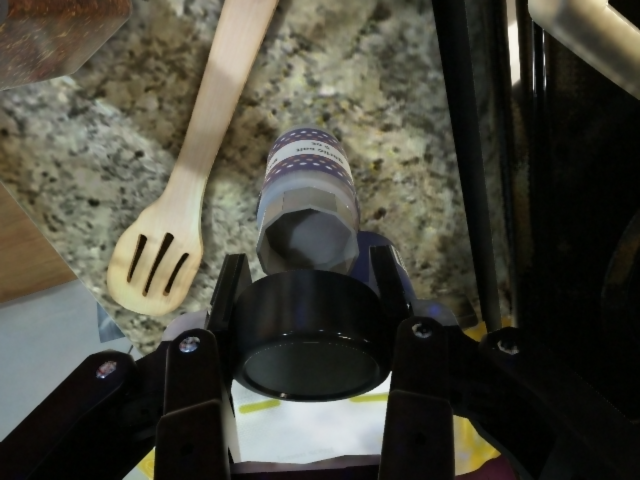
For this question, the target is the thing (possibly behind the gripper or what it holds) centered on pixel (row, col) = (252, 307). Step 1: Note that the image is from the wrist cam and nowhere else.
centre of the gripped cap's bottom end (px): (308, 310)
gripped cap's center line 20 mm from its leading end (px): (310, 371)
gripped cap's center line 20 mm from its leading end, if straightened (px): (308, 359)
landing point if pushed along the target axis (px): (307, 257)
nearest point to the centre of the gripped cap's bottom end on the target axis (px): (308, 304)
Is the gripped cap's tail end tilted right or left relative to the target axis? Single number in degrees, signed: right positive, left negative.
1.1
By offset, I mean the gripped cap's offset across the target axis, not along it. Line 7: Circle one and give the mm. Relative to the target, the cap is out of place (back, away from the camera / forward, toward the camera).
Back, away from the camera, 2 mm
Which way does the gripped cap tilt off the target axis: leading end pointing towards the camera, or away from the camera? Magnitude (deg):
towards, 16.7°
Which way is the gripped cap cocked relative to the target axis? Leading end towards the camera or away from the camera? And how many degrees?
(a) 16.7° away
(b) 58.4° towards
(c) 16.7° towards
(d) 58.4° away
c
